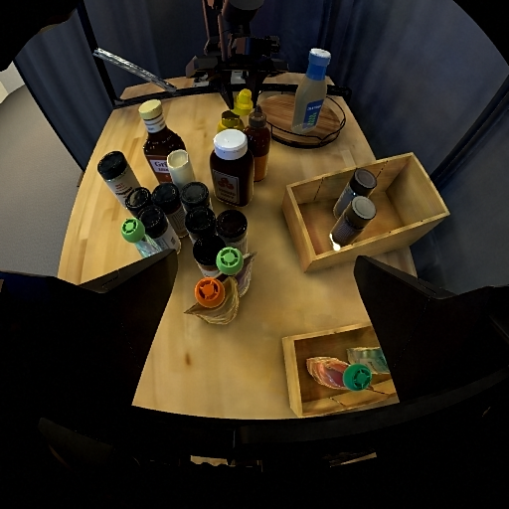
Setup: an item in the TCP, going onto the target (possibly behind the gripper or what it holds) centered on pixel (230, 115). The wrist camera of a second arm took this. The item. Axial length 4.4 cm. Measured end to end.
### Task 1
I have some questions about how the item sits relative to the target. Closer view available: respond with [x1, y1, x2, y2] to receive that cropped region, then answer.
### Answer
[180, 70, 280, 170]
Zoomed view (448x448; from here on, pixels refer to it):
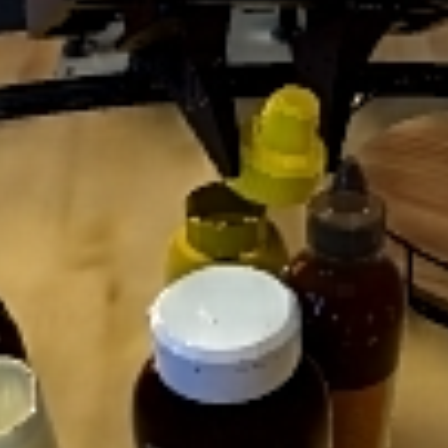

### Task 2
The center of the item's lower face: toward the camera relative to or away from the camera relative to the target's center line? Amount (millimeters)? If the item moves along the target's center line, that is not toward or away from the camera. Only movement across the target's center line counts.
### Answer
Unclear from this view: somewhere between 2 mm away and 16 mm away. I'd look again from closer, or from another side.

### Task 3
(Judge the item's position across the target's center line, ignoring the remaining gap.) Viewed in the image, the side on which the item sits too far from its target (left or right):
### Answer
Right

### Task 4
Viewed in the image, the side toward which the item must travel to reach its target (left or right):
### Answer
Left

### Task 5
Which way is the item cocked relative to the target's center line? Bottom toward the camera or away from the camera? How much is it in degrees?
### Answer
4° away

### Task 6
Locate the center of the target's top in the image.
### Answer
[225, 203]

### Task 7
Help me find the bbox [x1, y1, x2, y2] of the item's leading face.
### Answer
[221, 148, 317, 207]

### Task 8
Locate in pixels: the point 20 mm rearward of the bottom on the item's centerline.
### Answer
[282, 141]

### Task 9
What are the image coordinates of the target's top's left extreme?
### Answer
[183, 205]

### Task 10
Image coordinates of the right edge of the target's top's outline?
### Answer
[268, 201]

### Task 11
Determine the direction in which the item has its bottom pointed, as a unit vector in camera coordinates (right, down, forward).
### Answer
[-0.30, 0.31, 0.90]

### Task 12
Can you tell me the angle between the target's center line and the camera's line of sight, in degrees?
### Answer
55

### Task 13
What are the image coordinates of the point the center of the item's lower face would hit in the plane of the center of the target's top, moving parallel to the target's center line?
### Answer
[269, 189]
